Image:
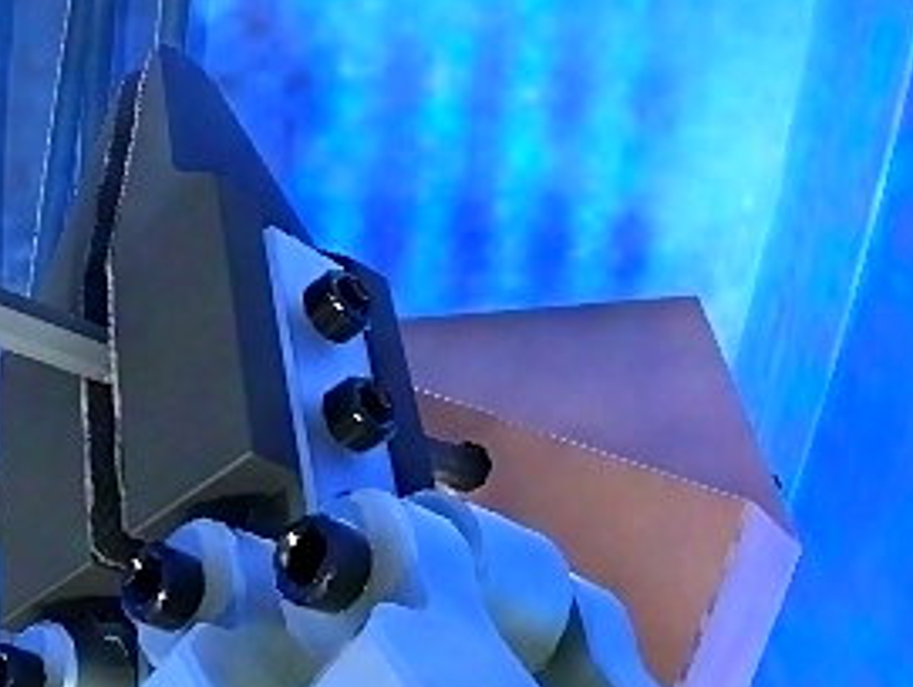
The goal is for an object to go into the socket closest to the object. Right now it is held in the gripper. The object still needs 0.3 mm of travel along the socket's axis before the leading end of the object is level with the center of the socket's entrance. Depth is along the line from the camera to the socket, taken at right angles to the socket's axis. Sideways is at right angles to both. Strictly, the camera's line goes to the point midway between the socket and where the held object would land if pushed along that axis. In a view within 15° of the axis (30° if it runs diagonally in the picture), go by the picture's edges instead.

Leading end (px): (447, 463)
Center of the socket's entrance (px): (466, 467)
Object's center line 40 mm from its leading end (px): (149, 368)
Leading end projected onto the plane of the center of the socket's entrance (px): (449, 464)

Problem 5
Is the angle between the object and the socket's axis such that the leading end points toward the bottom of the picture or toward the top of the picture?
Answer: Up

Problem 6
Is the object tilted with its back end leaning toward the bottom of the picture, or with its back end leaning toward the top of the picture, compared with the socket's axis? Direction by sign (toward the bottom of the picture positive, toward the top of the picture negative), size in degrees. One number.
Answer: 6

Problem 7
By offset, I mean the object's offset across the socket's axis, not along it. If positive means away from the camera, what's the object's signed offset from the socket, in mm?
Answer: +2 mm

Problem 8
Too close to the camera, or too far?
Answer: Too far.

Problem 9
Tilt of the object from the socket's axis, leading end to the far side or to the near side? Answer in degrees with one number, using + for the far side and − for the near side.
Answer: -11
